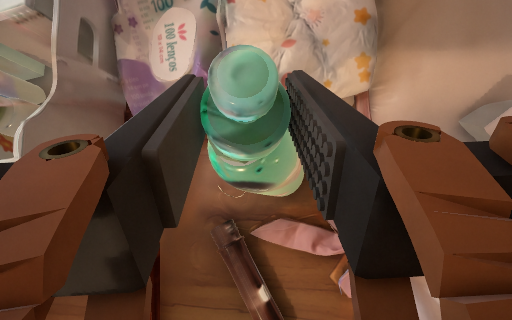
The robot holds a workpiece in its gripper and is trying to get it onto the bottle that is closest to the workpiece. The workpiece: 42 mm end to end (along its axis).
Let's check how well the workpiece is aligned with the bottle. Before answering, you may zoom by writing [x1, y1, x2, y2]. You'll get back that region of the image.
[120, 30, 330, 240]
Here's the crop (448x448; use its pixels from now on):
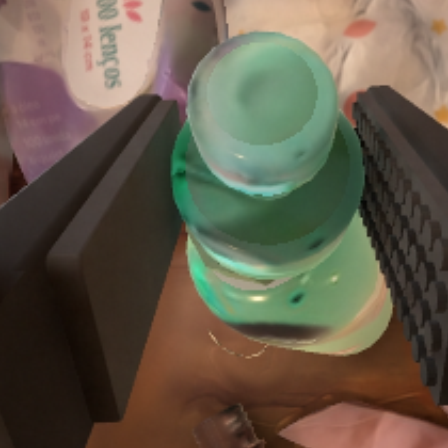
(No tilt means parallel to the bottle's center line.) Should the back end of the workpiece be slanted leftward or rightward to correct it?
It should be slanted leftward.
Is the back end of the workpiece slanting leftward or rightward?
It slants rightward.
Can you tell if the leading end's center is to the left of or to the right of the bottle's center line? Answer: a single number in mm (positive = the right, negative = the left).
+11.0
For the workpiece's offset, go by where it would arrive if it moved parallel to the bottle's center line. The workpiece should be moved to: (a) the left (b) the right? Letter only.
a
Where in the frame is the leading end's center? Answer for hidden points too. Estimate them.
(270, 197)
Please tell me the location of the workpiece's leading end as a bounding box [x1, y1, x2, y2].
[186, 118, 353, 279]
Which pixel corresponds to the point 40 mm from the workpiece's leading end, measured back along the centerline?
(262, 101)
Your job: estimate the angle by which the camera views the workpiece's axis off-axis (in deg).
17.7°
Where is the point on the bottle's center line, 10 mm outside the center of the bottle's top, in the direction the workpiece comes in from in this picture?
(226, 204)
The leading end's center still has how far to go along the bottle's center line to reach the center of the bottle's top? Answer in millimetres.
14.6 mm
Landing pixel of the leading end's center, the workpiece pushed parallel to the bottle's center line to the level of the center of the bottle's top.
(287, 216)
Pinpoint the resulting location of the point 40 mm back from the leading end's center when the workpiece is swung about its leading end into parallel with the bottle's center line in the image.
(186, 104)
